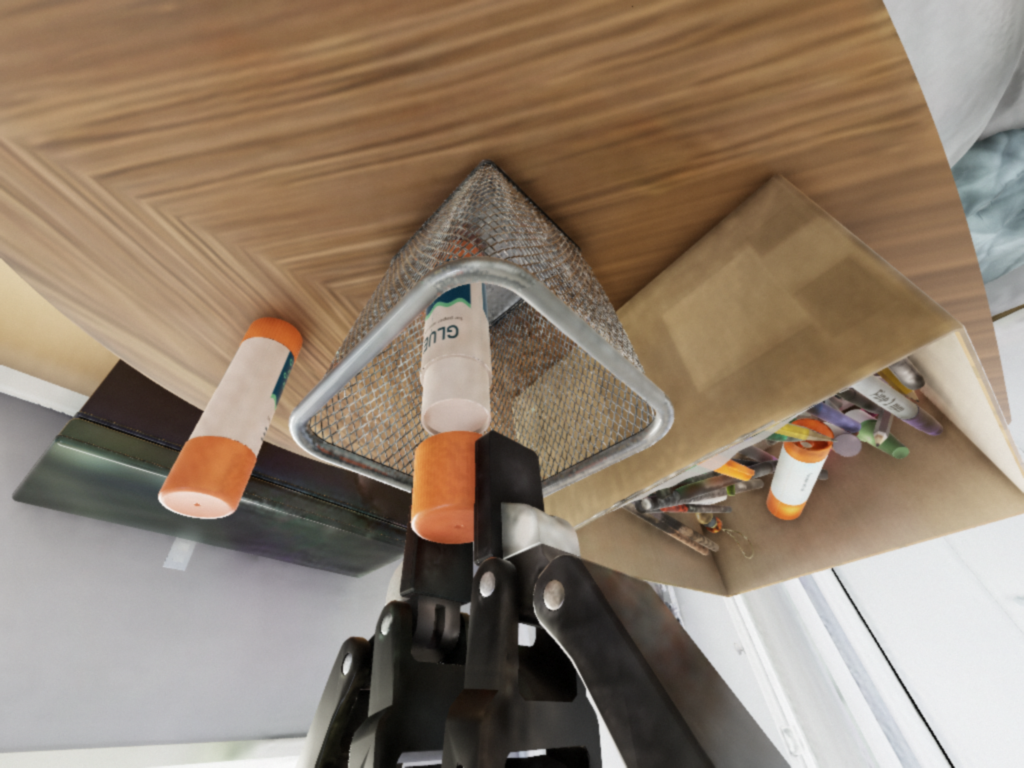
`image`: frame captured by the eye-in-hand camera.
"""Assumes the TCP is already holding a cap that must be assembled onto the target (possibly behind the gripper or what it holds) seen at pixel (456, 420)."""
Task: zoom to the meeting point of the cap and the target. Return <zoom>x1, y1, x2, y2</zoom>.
<zoom>310, 380, 540, 610</zoom>
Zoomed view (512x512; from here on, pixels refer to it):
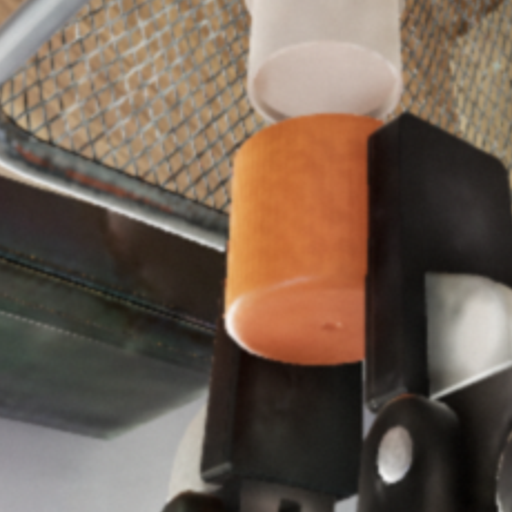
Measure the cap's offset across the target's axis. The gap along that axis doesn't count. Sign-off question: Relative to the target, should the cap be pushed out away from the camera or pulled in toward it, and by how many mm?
In toward the camera, 2.2 mm
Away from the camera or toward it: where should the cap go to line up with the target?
Toward it
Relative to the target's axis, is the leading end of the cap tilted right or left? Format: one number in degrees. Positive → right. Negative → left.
-1
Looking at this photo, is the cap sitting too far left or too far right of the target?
It's sitting too far right.
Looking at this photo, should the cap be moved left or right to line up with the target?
It should be moved left.
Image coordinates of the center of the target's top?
(325, 91)
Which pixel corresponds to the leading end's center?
(329, 166)
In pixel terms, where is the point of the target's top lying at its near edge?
(325, 40)
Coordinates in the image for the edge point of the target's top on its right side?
(403, 91)
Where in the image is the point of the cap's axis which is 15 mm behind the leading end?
(330, 260)
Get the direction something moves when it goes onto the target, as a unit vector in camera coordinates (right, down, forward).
[-0.08, -0.74, 0.67]
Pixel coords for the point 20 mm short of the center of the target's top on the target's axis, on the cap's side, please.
(323, 204)
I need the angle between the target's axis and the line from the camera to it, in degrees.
53
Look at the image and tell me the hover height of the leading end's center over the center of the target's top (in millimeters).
12.3
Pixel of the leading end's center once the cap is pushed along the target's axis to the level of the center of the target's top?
(330, 99)
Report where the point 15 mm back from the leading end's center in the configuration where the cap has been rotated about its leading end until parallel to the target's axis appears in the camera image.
(328, 260)
